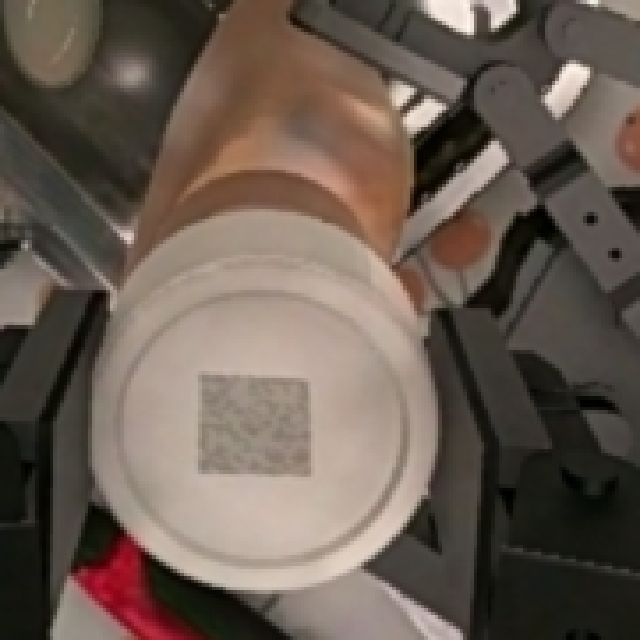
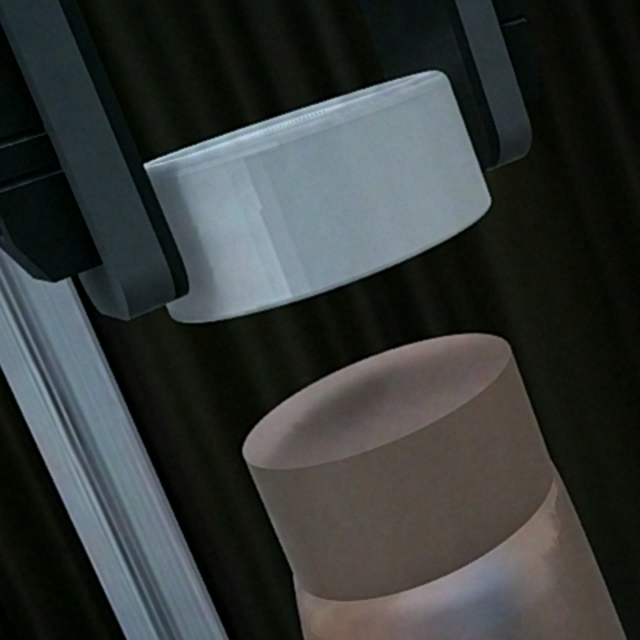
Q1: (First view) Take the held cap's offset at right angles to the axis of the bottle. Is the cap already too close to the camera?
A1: Yes
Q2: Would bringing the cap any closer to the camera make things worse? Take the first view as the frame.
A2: Yes
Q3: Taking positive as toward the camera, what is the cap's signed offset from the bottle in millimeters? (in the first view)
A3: +3.2 mm
